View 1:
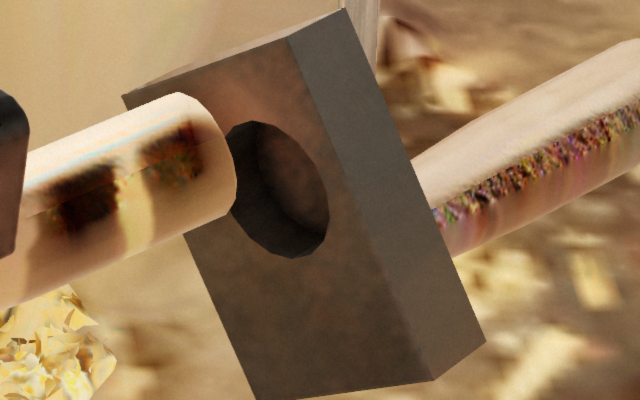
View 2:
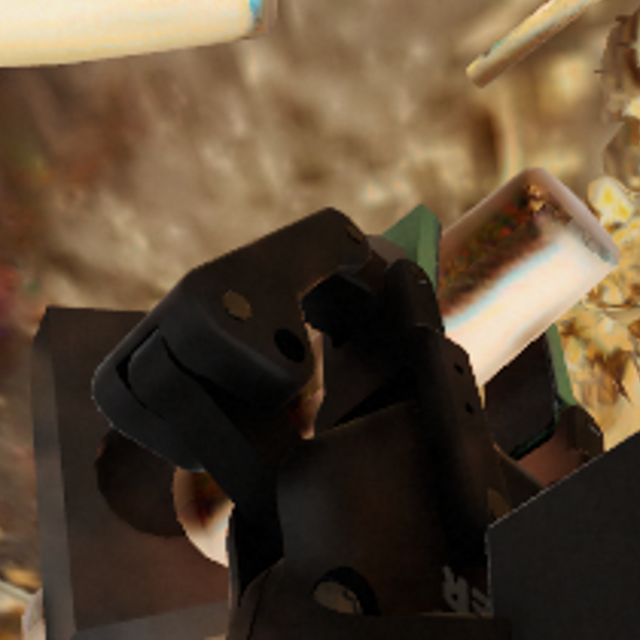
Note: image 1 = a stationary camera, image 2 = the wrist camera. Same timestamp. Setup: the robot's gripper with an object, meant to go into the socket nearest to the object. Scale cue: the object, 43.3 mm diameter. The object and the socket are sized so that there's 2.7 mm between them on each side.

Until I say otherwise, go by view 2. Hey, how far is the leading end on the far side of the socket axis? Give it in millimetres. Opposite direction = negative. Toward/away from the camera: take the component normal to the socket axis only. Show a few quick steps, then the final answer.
View 2: leading end at (226, 503), socket at (166, 469)
View 1: leading end at (200, 153), socket at (272, 190)
Let g be the gap along the axis, d the offset away from view 2's camera, and s the offset to the right in view 2
s ≈ 23.6 mm
In view 2 it looks 0.4 mm out along the axis: 0.6 g + 0.8 d - 0.06 s = 0.4
In view 1 it looks -22.5 mm across the axis (down is positive): 0.6 d - 0.8 s = -22.5
Solving: g = 11.1 mm, d = -6.0 mm
So: -6.0
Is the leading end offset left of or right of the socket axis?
Right
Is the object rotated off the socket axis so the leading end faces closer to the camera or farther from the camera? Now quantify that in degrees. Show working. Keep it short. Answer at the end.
Leading end at (226, 503)
50 mm back along its center line: (322, 421)
If it were straight, that would be at (291, 413)
The difference has a component of 14.4 px farther from the camera
At about 2.4 px/mm, that's 14.4 / 2.4 = 6.0 mm
Its tail end leans asin(6.0 / 50) = 7° that way, so its leading end points closer to the camera
So: 7 degrees closer
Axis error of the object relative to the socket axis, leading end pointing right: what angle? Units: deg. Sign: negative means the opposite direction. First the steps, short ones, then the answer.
Leading end at (226, 503)
50 mm back along its center line: (322, 421)
If it were straight, that would be at (291, 413)
The difference has a component of 32.1 px right
At about 3.29 px/mm, that's 32.1 / 3.29 = 9.8 mm
Its tail end leans asin(9.8 / 50) = 11° that way, so its leading end points left
So: -11
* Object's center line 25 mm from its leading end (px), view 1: (136, 180)
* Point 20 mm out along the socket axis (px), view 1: (231, 213)
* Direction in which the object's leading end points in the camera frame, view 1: [0.79, -0.37, 0.49]
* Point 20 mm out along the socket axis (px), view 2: (187, 435)
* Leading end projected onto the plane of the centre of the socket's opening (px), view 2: (213, 521)
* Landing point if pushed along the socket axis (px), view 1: (222, 140)
